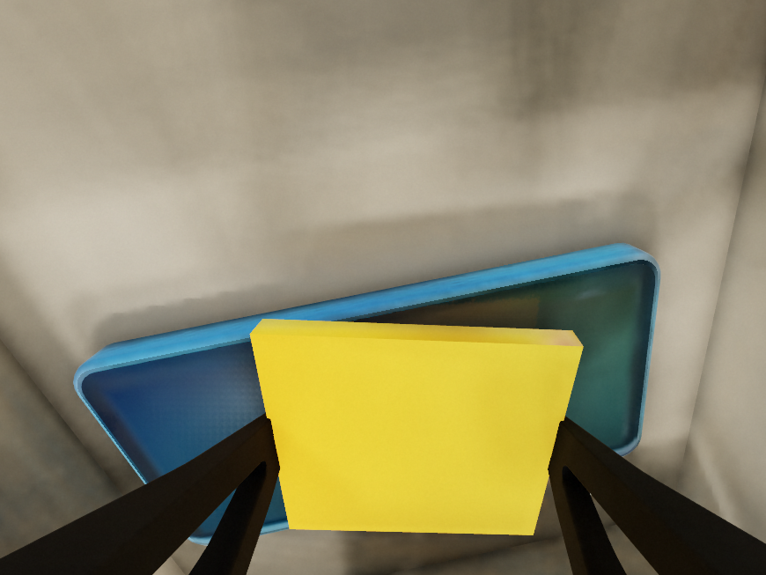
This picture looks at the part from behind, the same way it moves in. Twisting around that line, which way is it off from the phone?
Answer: Clockwise.

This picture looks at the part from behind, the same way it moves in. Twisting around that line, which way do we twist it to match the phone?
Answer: Counterclockwise.

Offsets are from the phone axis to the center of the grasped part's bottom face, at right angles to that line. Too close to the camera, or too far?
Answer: Too close.

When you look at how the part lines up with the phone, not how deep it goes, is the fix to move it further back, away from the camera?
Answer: Yes

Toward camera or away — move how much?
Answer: 0.7 mm away from the camera.

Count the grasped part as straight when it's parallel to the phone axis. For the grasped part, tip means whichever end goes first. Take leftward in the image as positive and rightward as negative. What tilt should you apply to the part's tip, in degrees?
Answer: 7°

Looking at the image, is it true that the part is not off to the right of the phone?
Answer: No

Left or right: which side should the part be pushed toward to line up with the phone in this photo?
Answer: left

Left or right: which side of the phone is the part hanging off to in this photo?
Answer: right
